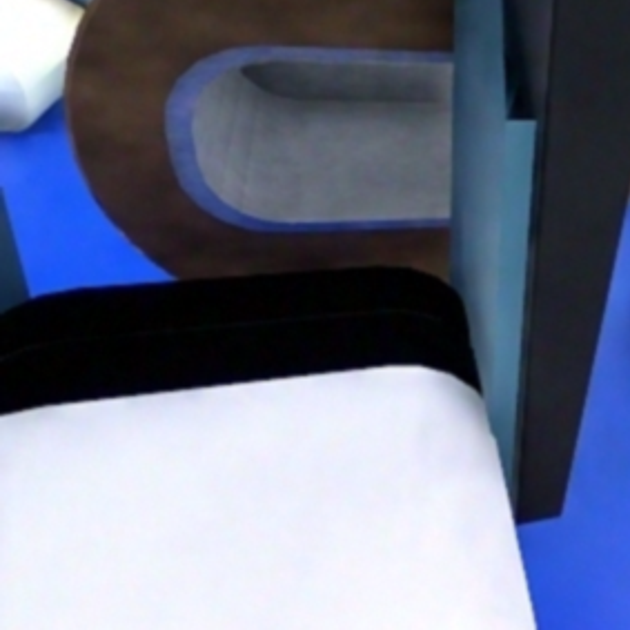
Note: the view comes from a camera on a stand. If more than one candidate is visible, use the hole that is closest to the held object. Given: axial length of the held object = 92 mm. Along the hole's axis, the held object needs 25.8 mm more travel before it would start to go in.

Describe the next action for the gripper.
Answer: Swing the held object's tail end 2° left and 6° away from the camera, pivoting on its leading end. Move the held object 0.0130 m right and 0.0072 m towards the camera. Then push it straight in.
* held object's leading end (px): (249, 361)
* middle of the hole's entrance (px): (395, 145)
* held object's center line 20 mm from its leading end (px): (234, 545)
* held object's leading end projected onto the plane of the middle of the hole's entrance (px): (270, 191)
